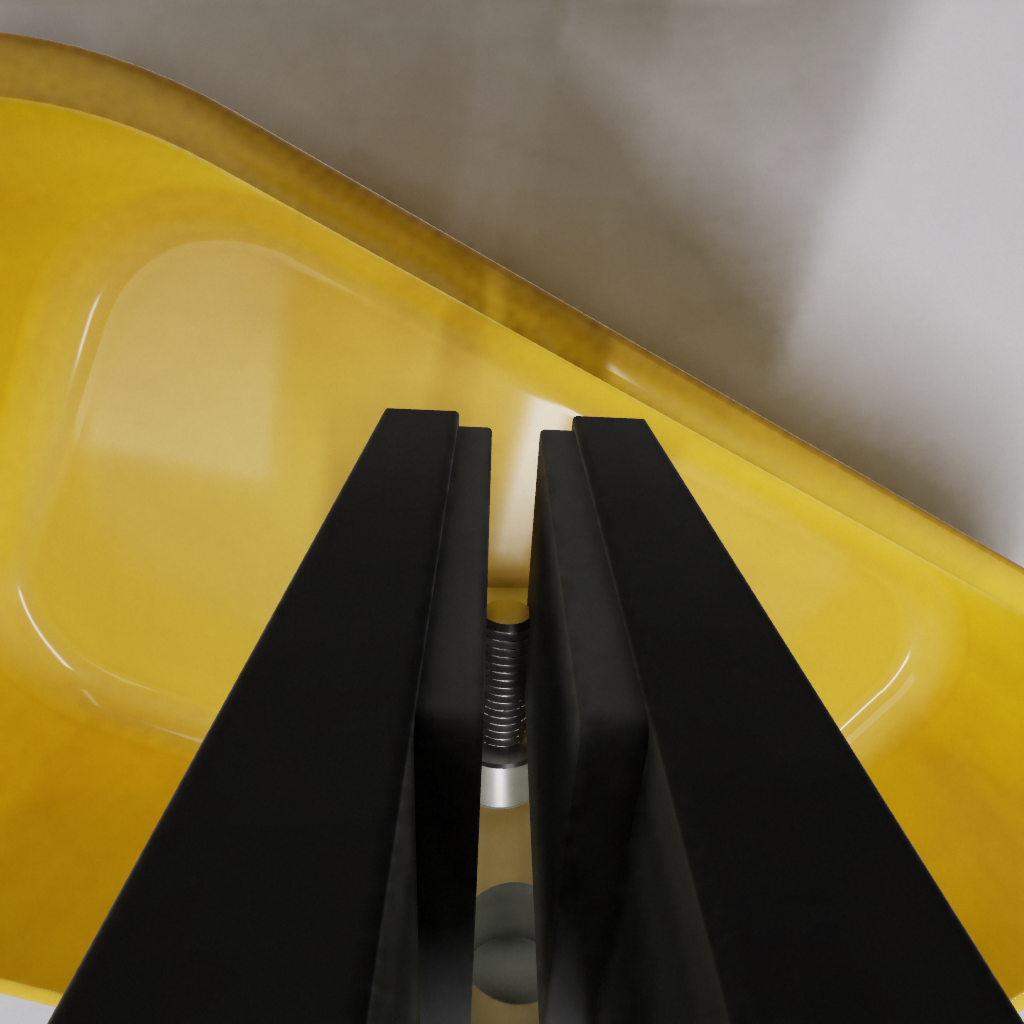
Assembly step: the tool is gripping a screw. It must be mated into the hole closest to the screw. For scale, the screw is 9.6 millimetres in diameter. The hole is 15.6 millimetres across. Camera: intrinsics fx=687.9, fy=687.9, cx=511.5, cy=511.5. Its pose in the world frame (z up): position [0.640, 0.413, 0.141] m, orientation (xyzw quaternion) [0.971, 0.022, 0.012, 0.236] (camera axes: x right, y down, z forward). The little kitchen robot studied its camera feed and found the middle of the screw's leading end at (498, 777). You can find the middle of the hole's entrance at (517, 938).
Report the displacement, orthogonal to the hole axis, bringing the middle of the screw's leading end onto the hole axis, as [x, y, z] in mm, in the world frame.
[3.7, 0.0, -0.6]

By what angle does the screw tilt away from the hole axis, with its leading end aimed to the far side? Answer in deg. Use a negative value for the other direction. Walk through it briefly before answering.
If it were straight, the screw would be seen about 42° from end-on
It's seen about 47° from end-on
Its rear end leans 47 - 42 = 5° to the far side, so its leading end points to the near side
Answer: -5

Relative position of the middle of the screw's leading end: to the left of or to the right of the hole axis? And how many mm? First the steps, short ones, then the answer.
Leading end at (498, 777), hole at (517, 938)
Gap along the axis ≈ 29.9 mm
Pushed straight in, it lands at (488, 943)
Its miss has a component of 28.0 px left
Scale that way ≈ 7.75 px/mm
Offset = 28.0 / 7.75 = 3.6 mm
Answer: left, 3.6 mm

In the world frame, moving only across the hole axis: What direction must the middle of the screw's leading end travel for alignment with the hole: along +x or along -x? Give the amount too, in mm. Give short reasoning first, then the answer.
Move right ≈ 3.6 mm, along [1.00, 0.00, 0.08]
Move to the far side ≈ 0.9 mm, along [0.08, 0.00, -1.00]
x: 3.6 × 1.0 + 0.9 × 0.08 = 3.7 mm
Answer: +x, 3.7 mm

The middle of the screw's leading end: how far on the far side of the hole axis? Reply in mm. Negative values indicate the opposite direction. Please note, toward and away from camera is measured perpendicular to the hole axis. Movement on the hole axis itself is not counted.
-0.9

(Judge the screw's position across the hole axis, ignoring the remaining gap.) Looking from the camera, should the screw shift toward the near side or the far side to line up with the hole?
Far side

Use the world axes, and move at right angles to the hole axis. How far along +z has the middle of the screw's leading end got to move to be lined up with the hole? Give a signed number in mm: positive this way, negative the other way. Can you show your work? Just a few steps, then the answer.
Move right ≈ 3.6 mm, along [1.00, 0.00, 0.08]
Move to the far side ≈ 0.9 mm, along [0.08, 0.00, -1.00]
z: 3.6 × 0.08 + 0.9 × -1.0 = -0.6 mm
Answer: -0.6
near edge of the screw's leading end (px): (494, 812)
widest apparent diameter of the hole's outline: 124 px
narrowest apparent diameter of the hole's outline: 119 px
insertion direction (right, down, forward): [-0.05, 0.89, 0.46]
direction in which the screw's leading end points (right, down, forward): [-0.05, 0.92, 0.38]
